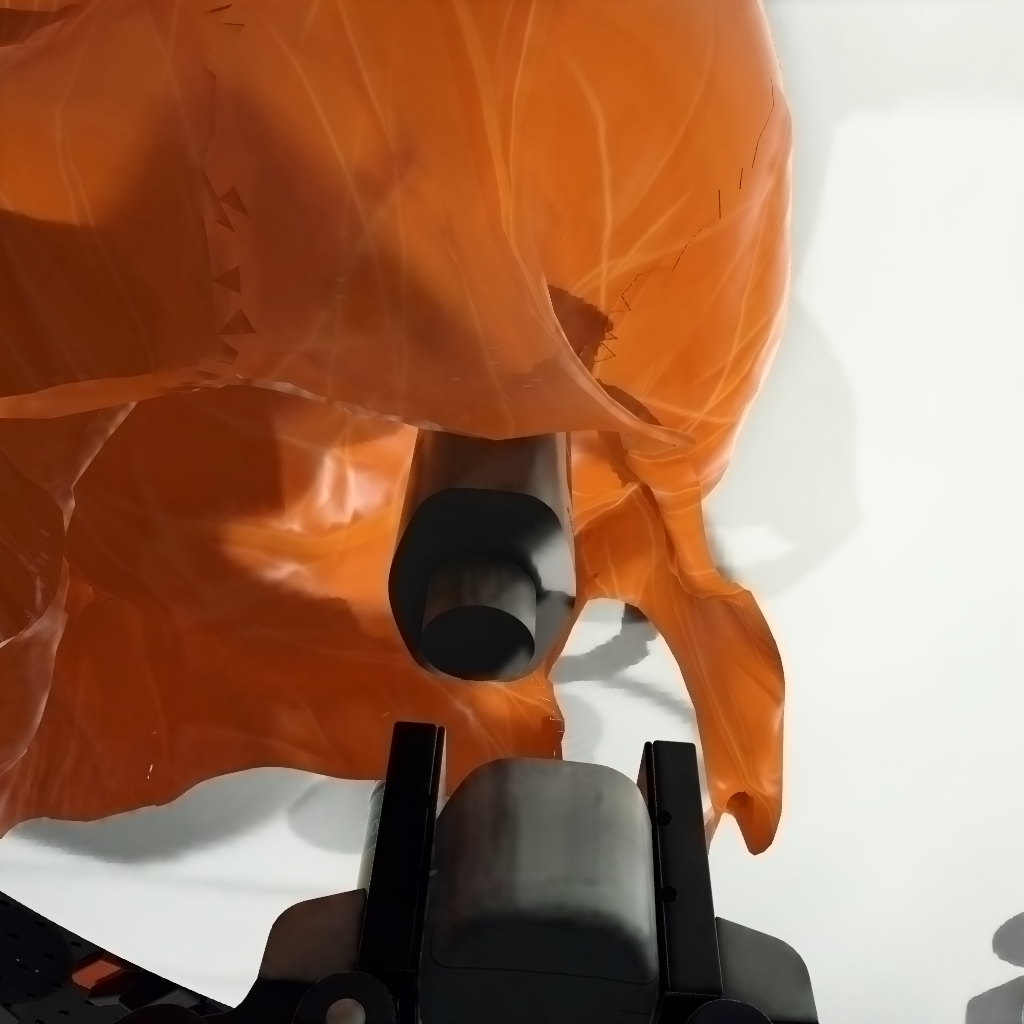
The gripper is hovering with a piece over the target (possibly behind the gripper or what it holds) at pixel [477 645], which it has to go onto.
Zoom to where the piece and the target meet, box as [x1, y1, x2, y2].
[240, 464, 800, 1024]
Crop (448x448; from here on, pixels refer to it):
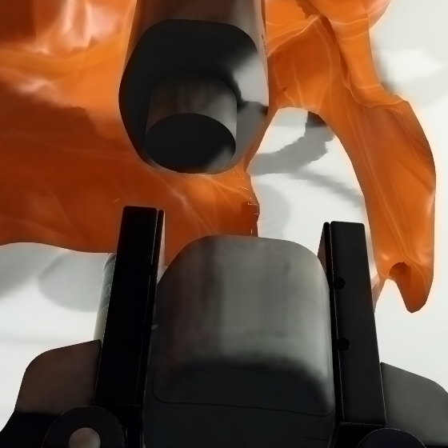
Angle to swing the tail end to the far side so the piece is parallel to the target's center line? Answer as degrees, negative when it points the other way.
0
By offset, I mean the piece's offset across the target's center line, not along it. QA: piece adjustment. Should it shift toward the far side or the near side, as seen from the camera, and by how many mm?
Near side, 6.7 mm
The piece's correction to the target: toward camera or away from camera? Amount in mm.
Toward camera, 6.7 mm.
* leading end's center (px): (240, 313)
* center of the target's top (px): (190, 145)
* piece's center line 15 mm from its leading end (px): (238, 398)
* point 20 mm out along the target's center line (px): (183, 228)
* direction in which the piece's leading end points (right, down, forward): [0.05, -0.65, 0.76]
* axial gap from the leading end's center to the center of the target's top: 32.3 mm
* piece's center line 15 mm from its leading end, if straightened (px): (239, 397)
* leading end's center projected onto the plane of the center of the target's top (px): (242, 170)
